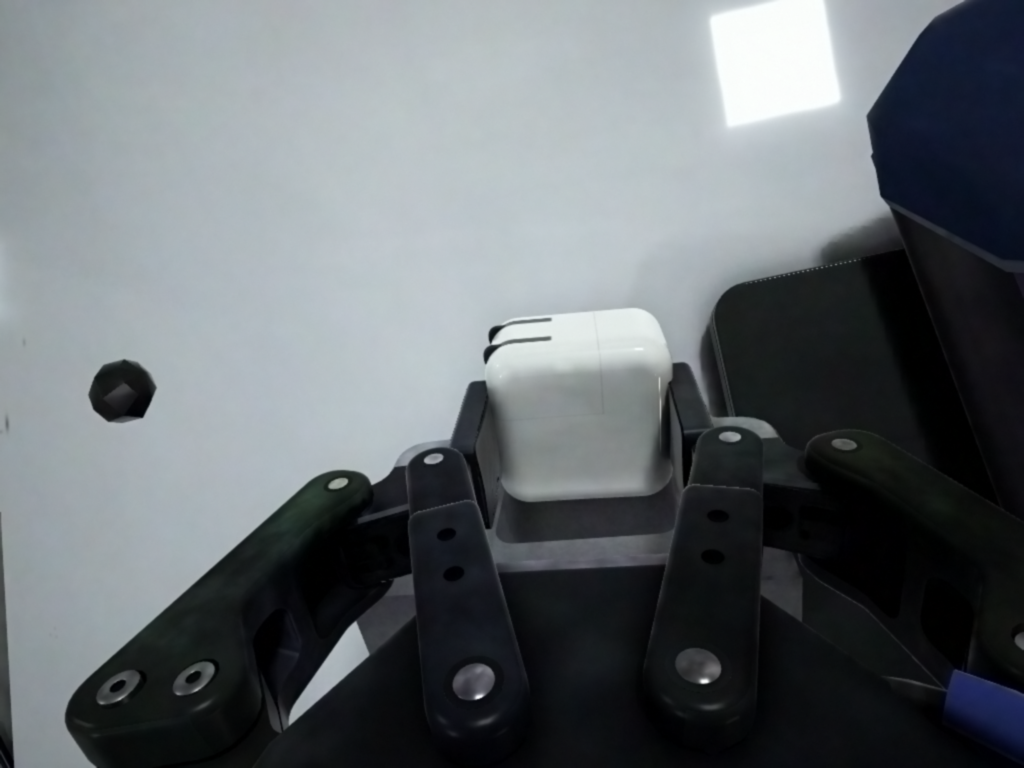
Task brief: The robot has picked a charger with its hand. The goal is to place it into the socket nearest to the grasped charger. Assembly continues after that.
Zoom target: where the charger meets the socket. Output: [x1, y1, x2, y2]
[390, 220, 770, 600]
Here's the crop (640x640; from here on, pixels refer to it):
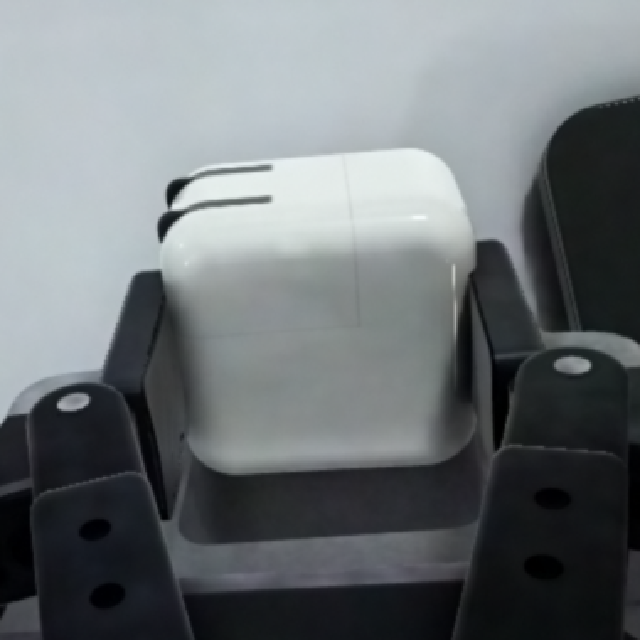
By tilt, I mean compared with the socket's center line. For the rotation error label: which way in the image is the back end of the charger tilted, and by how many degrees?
Right, 4°
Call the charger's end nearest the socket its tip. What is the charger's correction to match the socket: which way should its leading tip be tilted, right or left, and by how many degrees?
Right, 4 degrees
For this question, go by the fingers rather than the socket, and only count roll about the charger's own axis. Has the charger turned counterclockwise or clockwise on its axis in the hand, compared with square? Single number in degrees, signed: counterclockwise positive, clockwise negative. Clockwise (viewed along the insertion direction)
1
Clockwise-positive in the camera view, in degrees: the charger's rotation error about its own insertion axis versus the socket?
-3°
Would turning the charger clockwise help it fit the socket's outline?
Yes.
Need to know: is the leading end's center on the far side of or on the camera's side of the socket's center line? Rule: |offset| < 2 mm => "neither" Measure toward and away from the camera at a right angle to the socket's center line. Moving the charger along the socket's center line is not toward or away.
Far side
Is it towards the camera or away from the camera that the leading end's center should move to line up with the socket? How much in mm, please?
Towards, 9.1 mm
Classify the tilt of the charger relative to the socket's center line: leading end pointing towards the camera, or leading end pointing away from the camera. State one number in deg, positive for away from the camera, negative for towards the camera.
1
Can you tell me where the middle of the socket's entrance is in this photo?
(329, 472)
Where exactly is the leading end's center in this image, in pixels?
(329, 430)
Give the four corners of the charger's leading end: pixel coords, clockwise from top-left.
(218, 395), (437, 382), (458, 470), (209, 483)
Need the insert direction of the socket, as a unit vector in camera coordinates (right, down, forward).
[0.19, 0.89, 0.42]
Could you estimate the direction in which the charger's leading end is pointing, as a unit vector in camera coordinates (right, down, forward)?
[0.12, 0.89, 0.45]
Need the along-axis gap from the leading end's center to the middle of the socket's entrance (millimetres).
1.8 mm
